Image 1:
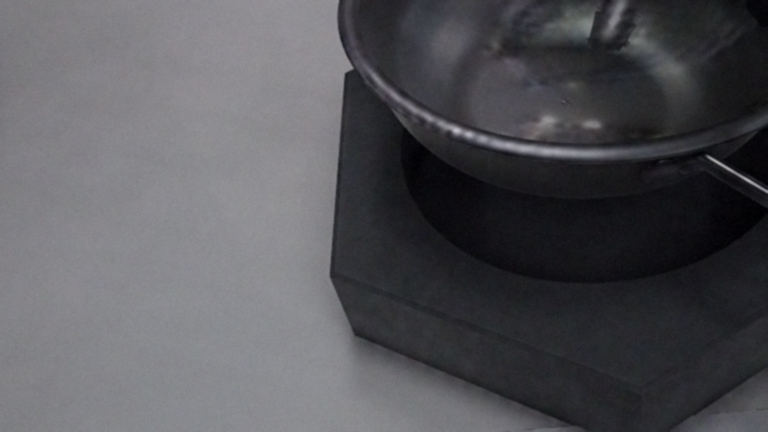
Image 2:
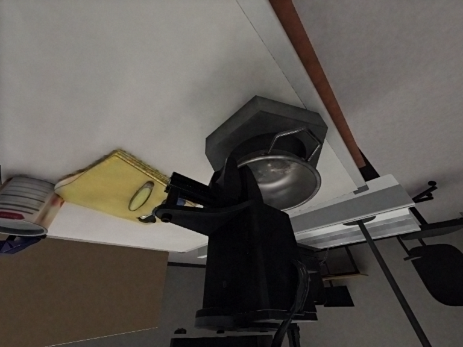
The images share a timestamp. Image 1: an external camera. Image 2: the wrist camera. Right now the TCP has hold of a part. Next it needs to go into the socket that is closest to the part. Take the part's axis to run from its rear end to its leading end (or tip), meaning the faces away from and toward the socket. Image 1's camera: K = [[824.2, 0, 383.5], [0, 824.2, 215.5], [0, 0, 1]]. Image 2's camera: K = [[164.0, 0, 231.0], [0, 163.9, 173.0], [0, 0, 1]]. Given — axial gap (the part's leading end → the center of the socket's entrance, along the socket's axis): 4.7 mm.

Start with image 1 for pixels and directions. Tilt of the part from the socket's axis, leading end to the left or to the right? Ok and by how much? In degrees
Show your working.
Leading end at [567, 104]
20 mm back along its center line: [573, 31]
If it were straight, that would be at [563, 34]
The difference has a component of 10.1 px to the right
At about 4.84 px/mm, that's 10.1 / 4.84 = 2.1 mm
Its rear end leans asin(2.1 / 20) = 6° that way, so its leading end points to the left
=> left, 6°

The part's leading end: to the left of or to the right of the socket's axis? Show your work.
Leading end at [567, 104], socket at [586, 128]
Gap along the axis ≈ 4.7 mm
Pushed straight in, it lands at [567, 119]
Its miss has a component of 18.1 px to the left
Scale that way ≈ 4.43 px/mm
Offset = 18.1 / 4.43 = 4.1 mm
=> left

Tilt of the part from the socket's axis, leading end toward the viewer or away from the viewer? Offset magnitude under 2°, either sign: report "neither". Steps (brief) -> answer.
If it were straight, the part would be seen about 48° from end-on
It's seen about 51° from end-on
Its rear end leans 51 - 48 = 3° away from the viewer, so its leading end points toward the viewer
=> toward

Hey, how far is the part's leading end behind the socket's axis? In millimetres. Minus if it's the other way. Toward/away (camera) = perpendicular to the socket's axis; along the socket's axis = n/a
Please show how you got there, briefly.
Image 1: leading end at [567, 104], socket at [586, 128]
Image 2: leading end at [265, 169], socket at [265, 163]
Let g be the gap along the axis, d the offset away from image 1's camera, and s the offset to the right in image 1
s ≈ -4.1 mm
In image 1 it looks 5.5 mm out along the axis: 0.72 g + 0.69 d + 0.01 s = 5.5
In image 2 it looks -1.7 mm across the axis (right is positive): -0.94 d - 0.33 s = -1.7
Solving: g = 4.6 mm, d = 3.2 mm
=> 3.2

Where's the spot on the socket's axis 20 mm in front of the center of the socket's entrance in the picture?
[584, 60]

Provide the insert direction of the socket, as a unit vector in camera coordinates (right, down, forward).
[0.20, 0.64, 0.74]

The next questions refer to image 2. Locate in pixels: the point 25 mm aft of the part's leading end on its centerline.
[267, 187]

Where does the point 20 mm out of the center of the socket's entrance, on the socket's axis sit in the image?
[269, 178]

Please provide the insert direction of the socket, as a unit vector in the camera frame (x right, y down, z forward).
[-0.06, -0.80, 0.60]

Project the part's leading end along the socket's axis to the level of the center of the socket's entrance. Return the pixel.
[264, 166]

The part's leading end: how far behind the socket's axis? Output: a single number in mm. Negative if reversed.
4.9

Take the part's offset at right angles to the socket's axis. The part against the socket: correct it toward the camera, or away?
toward the camera

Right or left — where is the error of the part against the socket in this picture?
Left

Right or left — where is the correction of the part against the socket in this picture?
Right
